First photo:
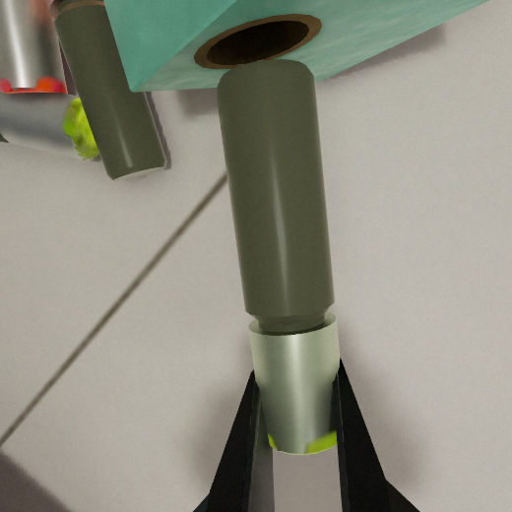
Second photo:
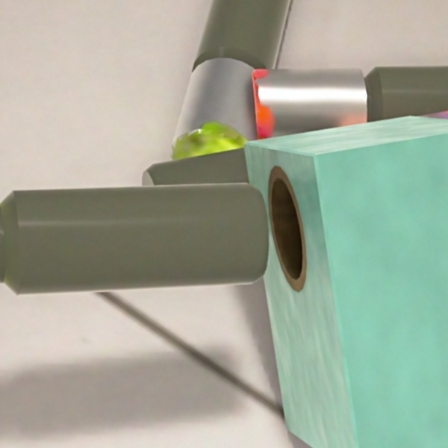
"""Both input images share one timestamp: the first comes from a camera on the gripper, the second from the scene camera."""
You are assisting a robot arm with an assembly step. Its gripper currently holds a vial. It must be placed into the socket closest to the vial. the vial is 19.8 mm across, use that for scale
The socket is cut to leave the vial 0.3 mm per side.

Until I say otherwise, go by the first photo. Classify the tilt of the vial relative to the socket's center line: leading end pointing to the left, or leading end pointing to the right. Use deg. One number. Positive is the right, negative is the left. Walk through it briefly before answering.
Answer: Leading end at (263, 76)
50 mm back along its center line: (291, 317)
If it were straight, that would be at (315, 309)
The difference has a component of 24.6 px to the left
At about 4.45 px/mm, that's 24.6 / 4.45 = 5.5 mm
Its rear end leans asin(5.5 / 50) = 6° that way, so its leading end points to the right
So: +6
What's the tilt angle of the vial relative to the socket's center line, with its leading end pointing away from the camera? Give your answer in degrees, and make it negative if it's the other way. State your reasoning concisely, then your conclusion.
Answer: If it were straight, the vial would be seen about 77° from end-on
It's seen about 73° from end-on
Its rear end leans 77 - 73 = 4° nearer to the camera, so its leading end points further from the camera
So: +4
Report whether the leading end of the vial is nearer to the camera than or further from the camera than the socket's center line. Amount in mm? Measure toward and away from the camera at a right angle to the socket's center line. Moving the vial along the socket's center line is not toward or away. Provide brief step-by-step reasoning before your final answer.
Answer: The first photo: leading end at (263, 76), socket at (257, 45)
The second photo: leading end at (258, 232), socket at (286, 229)
Let g be the gap along the axis, d the offset away from the first photo's camera, and s the offset to the right in the first photo
s ≈ -0.1 mm
In the first photo it looks 5.5 mm out along the axis: 0.96 g + 0.28 d = 5.5
In the second photo it looks -0.2 mm across the axis (down is positive): 0.58 d + 0.82 s = -0.2
Solving: g = 5.8 mm, d = -0.2 mm
So: 0.2 mm nearer
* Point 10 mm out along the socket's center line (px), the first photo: (269, 98)
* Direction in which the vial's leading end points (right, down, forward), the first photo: [-0.12, -0.98, -0.18]
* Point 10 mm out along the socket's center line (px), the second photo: (237, 237)
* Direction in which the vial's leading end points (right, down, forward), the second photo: [0.94, -0.05, 0.34]
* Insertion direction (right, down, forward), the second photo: [0.92, -0.18, 0.34]
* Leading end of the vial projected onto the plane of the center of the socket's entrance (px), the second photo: (286, 227)
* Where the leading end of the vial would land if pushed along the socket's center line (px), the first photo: (257, 44)
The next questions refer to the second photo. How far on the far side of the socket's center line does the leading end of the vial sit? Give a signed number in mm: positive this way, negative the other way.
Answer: -0.2
